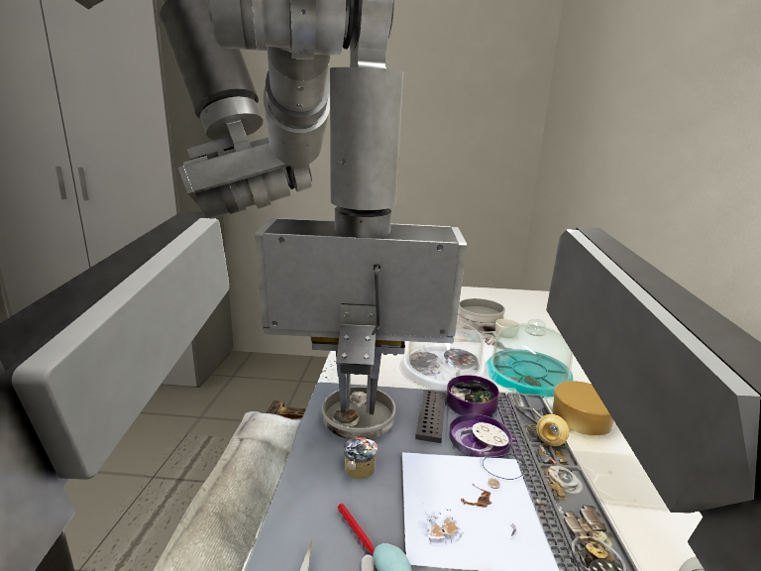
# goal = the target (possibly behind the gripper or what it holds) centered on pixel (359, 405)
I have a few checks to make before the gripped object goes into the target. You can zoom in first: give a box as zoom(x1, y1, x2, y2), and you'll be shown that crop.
zoom(310, 330, 440, 460)
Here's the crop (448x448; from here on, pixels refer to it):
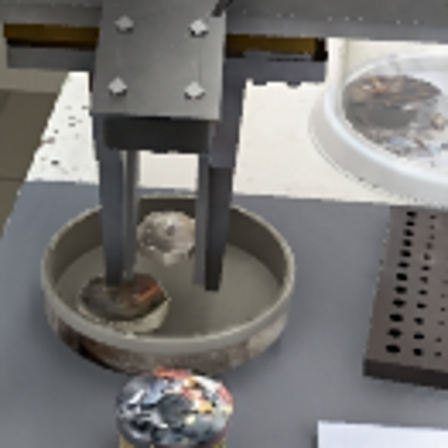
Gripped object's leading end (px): (168, 243)
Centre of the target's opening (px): (169, 261)
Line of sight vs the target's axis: 55.8°
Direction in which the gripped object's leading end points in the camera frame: [-0.04, 0.91, 0.40]
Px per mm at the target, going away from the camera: 2.2
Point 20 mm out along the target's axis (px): (170, 196)
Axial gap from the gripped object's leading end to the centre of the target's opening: 5.1 mm
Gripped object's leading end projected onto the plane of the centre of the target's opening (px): (167, 259)
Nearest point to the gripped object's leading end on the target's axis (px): (169, 245)
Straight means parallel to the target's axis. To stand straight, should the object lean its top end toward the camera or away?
away
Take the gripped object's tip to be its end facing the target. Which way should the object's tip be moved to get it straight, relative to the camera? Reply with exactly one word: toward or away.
toward
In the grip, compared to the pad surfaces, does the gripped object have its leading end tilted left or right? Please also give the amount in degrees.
Can't tell exactly from this view: somewhere between 44.0° left and 6.0° right. A closer look or another angle would help.
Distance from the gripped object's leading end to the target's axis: 0.8 mm
